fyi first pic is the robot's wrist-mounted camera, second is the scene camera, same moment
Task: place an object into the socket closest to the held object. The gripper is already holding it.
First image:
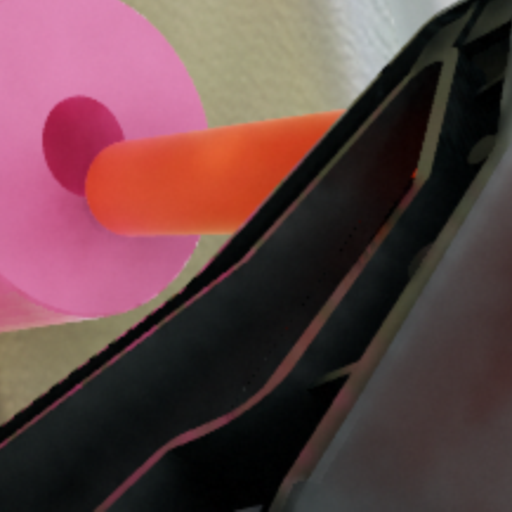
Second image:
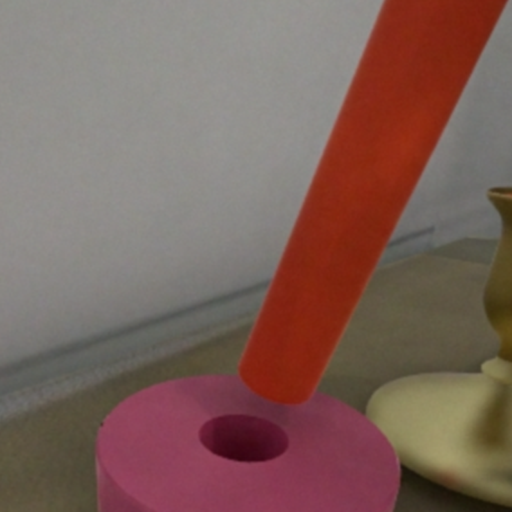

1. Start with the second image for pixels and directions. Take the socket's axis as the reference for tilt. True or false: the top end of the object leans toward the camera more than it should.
True

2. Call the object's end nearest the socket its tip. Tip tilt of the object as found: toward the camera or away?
As found, the tip is tilted 4° away from the camera.

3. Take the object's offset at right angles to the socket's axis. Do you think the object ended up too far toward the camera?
No

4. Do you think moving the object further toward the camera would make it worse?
No

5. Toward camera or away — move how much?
5.9 mm toward the camera.

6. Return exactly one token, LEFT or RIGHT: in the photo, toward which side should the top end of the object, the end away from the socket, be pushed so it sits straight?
LEFT

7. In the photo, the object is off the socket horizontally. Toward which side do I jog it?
The left side

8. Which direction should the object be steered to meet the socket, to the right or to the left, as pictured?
It should be steered to the left.

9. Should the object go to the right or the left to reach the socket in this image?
The left
